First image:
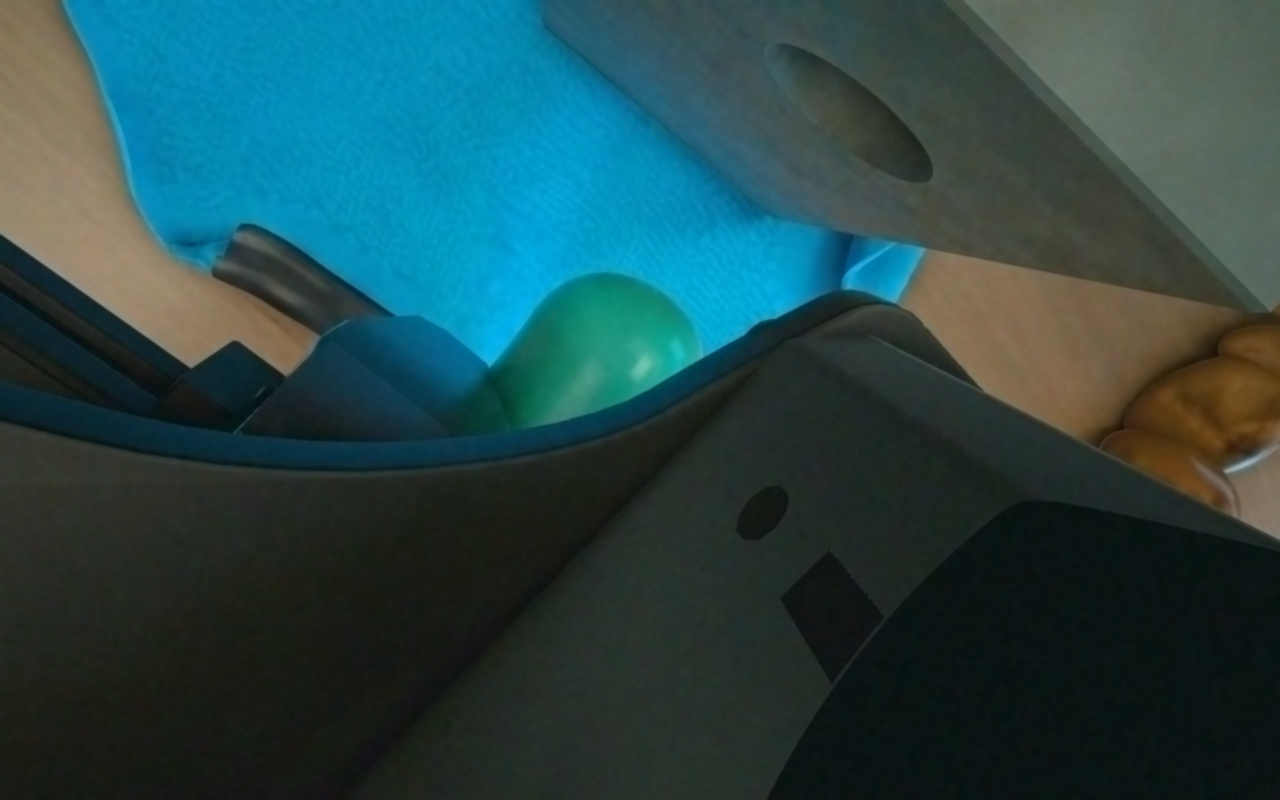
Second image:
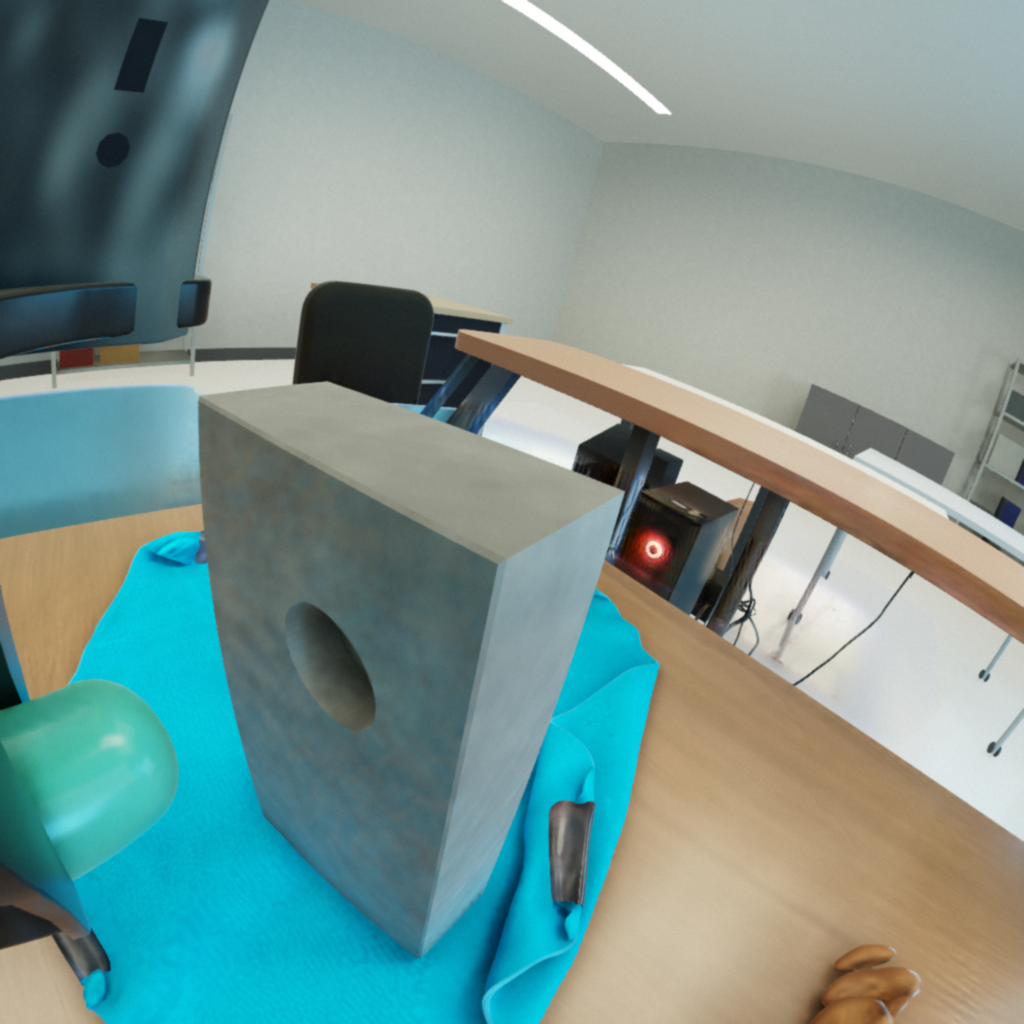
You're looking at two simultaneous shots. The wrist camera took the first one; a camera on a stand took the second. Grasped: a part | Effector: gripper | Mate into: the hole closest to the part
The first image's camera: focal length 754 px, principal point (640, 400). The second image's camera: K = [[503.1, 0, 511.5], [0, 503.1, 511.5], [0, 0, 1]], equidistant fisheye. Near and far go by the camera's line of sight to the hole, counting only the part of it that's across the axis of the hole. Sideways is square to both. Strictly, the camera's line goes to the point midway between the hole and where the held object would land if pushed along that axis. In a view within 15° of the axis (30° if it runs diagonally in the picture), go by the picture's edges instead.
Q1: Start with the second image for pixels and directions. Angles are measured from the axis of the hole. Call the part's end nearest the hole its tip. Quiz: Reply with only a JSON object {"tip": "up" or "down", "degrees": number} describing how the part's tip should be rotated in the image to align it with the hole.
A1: {"tip": "up", "degrees": 7.8}

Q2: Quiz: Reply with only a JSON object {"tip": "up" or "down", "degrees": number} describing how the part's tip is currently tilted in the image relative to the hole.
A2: {"tip": "down", "degrees": 7.8}

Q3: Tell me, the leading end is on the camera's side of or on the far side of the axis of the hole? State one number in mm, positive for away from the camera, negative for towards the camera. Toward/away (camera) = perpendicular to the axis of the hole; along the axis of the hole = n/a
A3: 1.8

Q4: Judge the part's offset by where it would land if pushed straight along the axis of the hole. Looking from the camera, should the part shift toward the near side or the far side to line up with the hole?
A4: Near side

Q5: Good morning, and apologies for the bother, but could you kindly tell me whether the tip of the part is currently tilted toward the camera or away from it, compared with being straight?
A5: Toward
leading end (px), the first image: (676, 303)
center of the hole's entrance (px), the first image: (846, 116)
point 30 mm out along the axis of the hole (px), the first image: (683, 327)
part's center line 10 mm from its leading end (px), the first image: (616, 362)
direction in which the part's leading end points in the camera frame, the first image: [0.72, -0.69, -0.10]
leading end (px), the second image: (171, 739)
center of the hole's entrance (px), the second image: (326, 668)
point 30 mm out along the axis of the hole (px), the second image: (167, 753)
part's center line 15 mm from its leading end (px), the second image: (79, 768)
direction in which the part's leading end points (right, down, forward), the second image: [0.66, -0.15, 0.73]
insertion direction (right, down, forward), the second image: [0.55, -0.24, 0.80]
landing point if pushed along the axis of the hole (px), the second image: (317, 663)
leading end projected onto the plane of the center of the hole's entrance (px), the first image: (830, 103)

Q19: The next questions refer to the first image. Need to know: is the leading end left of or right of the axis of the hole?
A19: left
